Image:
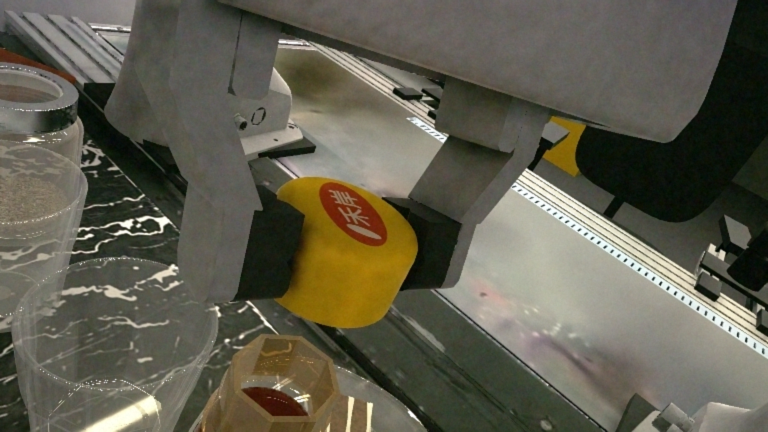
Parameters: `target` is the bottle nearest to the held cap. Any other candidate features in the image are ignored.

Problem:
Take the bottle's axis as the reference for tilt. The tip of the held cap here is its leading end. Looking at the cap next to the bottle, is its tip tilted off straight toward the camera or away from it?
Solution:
Its tip is tilted off toward the camera.
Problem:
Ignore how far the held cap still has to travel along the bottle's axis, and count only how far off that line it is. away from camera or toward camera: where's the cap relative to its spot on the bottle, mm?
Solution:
away from camera, 6 mm
